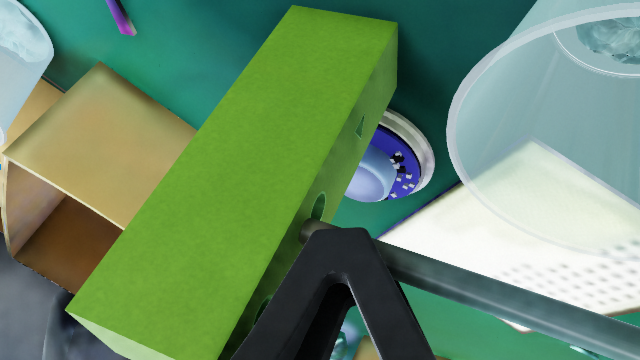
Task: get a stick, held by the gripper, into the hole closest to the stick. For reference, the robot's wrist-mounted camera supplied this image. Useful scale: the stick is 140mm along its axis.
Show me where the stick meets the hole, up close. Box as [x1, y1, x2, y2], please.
[230, 180, 360, 310]
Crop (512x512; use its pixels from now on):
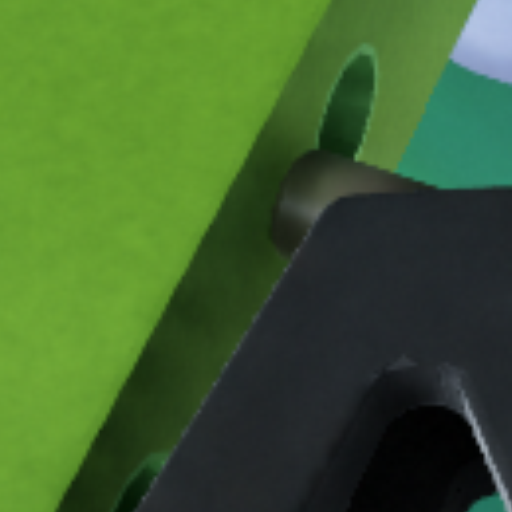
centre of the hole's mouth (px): (346, 121)
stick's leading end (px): (294, 200)
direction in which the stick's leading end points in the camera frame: [-0.87, -0.26, 0.42]
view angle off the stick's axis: 66 degrees
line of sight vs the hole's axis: 72 degrees
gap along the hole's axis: 1.1 mm
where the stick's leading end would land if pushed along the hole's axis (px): (279, 196)
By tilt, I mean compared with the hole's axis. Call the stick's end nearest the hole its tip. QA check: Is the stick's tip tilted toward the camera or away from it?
The tip is tilted 6° away from the camera.
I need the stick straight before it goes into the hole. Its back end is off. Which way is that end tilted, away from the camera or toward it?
Toward the camera.
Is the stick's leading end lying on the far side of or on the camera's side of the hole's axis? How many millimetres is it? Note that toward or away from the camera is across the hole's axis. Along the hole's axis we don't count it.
9.6 mm to the camera's side
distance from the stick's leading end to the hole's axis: 11.7 mm
